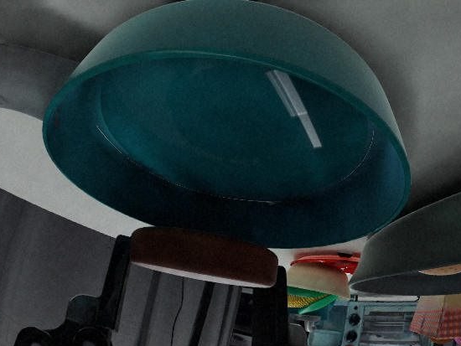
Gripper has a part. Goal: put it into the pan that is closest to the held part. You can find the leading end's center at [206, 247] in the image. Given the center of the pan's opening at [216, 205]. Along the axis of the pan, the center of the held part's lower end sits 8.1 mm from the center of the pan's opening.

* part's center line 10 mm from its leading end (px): [202, 269]
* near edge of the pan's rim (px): [245, 61]
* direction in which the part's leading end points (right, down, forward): [0.18, -0.93, 0.34]
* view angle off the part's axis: 81°
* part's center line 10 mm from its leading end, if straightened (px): [201, 269]
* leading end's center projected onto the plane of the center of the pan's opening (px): [209, 229]
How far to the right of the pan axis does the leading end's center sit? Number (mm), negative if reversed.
-0.8
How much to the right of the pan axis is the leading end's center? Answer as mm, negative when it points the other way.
-0.8
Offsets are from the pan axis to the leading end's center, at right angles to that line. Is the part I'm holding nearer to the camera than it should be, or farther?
It's farther than it should be.
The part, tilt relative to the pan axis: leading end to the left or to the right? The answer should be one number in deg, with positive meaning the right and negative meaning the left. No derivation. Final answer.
-1
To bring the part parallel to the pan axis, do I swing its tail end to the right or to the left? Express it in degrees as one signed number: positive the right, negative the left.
-1
